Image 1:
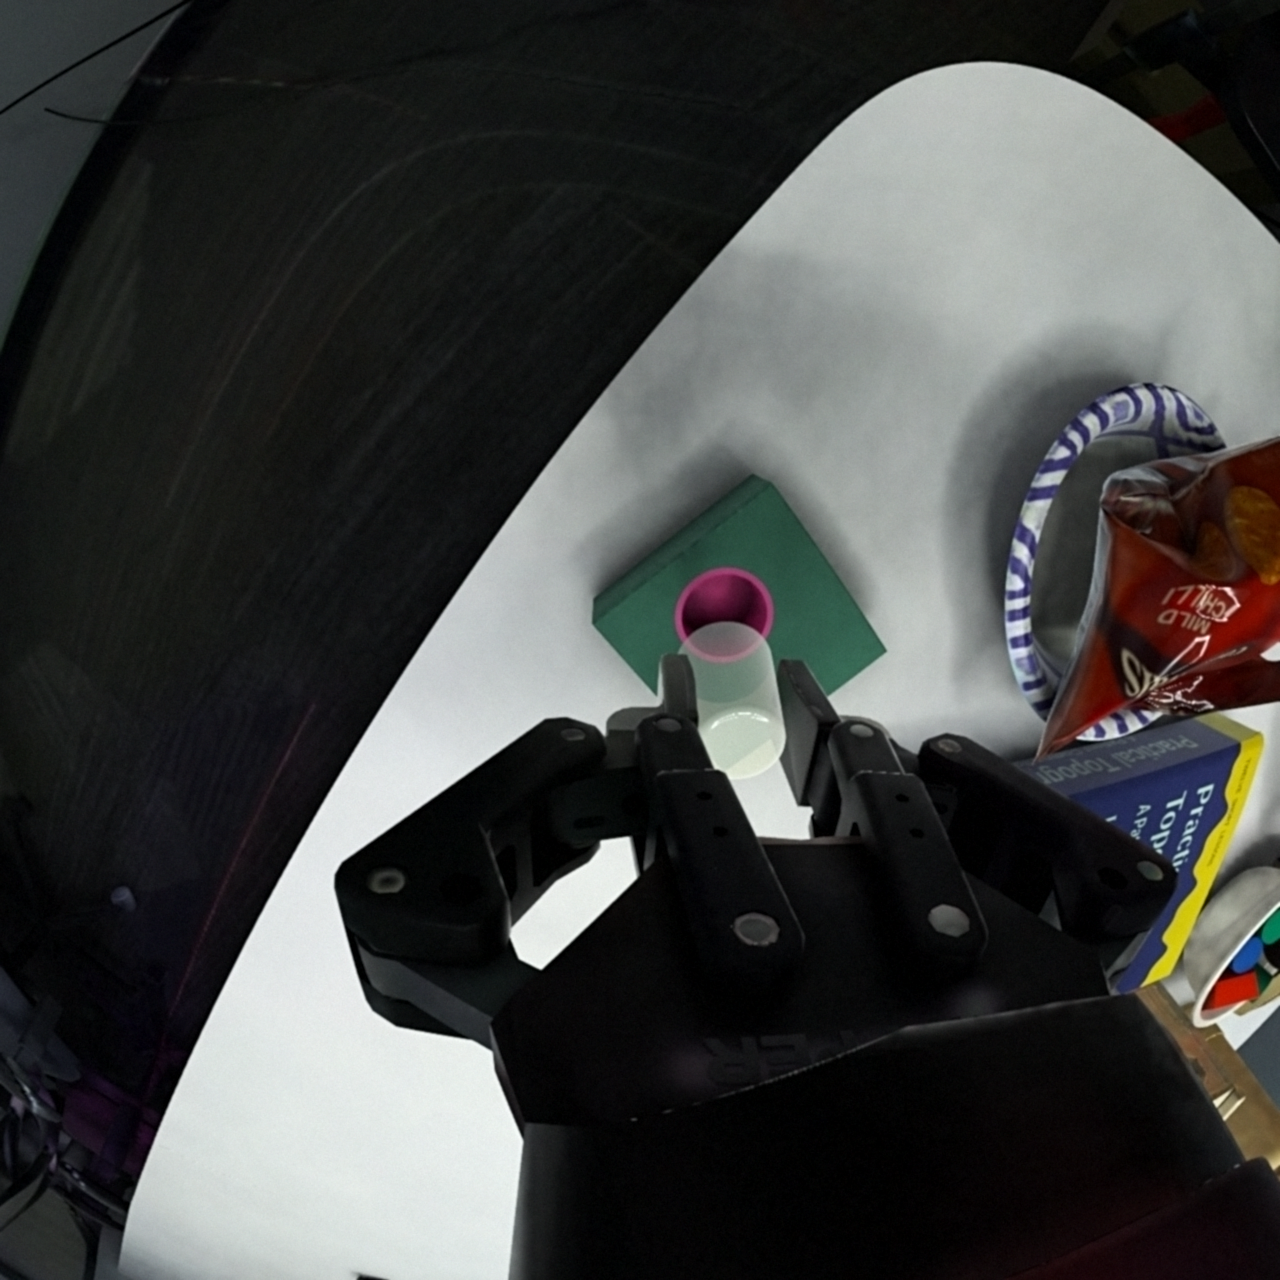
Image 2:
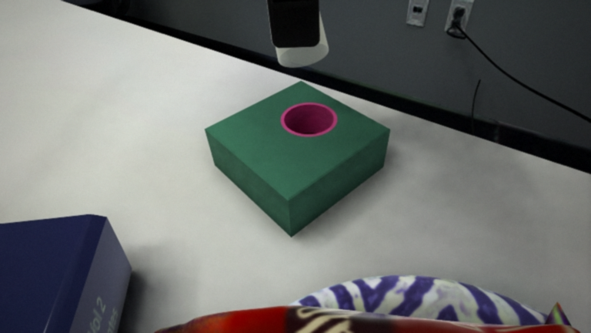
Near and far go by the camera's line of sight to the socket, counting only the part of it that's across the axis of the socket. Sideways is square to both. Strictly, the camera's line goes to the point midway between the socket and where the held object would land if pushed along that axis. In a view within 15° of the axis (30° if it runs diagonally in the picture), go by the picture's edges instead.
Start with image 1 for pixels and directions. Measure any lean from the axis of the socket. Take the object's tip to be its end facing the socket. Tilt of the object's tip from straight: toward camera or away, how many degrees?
Toward, 8.0°
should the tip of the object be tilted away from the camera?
yes
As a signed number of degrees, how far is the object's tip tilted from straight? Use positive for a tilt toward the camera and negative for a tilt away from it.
+8.0°
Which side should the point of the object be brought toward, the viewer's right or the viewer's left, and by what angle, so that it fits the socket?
The viewer's left, 7.2°
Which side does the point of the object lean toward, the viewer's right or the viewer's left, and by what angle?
The viewer's right, 7.2°
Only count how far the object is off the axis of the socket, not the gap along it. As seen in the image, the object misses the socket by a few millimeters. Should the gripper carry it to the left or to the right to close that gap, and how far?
To the right, 6.7 mm
